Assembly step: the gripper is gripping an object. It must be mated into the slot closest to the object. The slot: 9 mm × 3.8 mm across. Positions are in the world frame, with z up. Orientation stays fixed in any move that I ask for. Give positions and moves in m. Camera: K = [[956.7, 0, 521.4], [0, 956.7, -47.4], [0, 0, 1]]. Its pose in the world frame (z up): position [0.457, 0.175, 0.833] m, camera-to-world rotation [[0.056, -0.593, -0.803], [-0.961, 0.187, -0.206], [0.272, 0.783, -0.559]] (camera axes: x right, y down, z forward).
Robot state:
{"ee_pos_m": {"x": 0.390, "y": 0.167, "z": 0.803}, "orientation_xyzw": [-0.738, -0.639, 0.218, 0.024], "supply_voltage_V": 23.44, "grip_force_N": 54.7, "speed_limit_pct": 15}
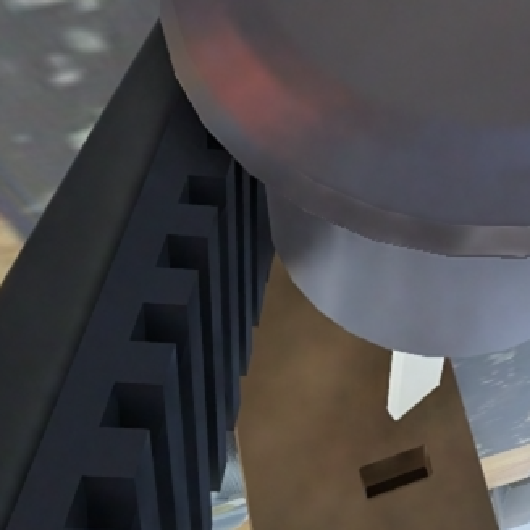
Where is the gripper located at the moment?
{"x": 0.390, "y": 0.167, "z": 0.803}

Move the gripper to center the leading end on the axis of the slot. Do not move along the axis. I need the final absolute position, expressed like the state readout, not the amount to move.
{"x": 0.390, "y": 0.171, "z": 0.810}
